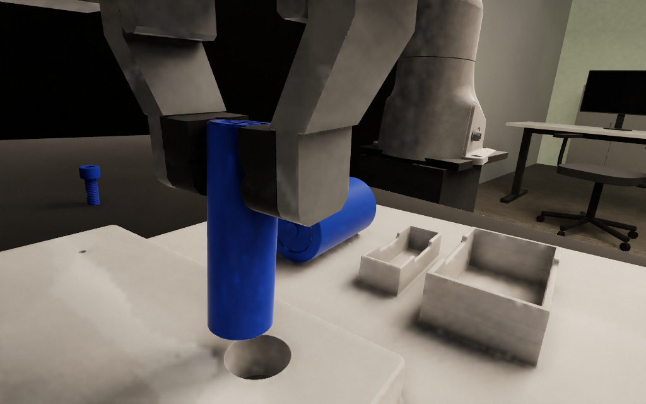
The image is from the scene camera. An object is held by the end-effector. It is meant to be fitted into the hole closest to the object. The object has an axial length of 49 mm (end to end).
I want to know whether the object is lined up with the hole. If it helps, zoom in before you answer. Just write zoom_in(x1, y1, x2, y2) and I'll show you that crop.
zoom_in(130, 164, 370, 404)
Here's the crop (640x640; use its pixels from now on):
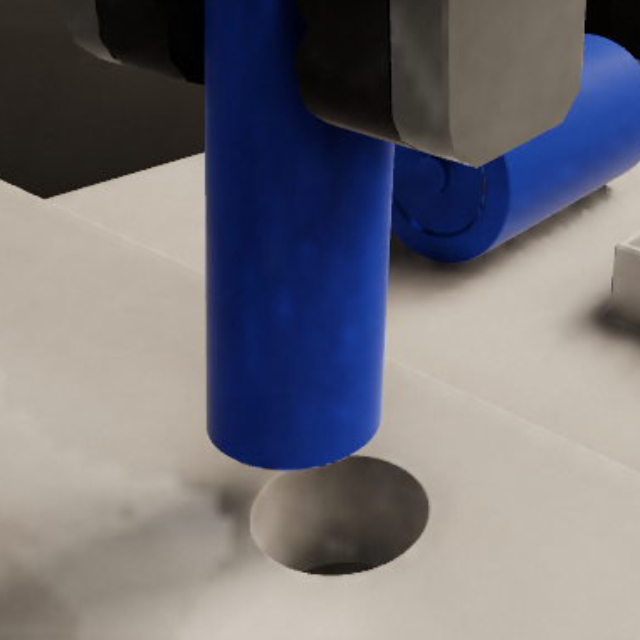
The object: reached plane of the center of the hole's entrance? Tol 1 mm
No
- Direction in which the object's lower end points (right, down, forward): [-0.08, 0.96, 0.26]
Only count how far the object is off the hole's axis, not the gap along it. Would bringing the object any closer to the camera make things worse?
No
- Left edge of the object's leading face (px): (206, 424)
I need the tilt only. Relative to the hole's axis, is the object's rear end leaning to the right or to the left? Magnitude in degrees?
1° right
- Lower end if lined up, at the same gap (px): (342, 425)
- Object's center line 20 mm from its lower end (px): (299, 223)
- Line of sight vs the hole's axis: 51°
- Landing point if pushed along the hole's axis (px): (295, 504)
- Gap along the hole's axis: 9.3 mm
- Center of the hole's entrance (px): (341, 509)
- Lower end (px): (295, 421)
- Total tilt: 2°
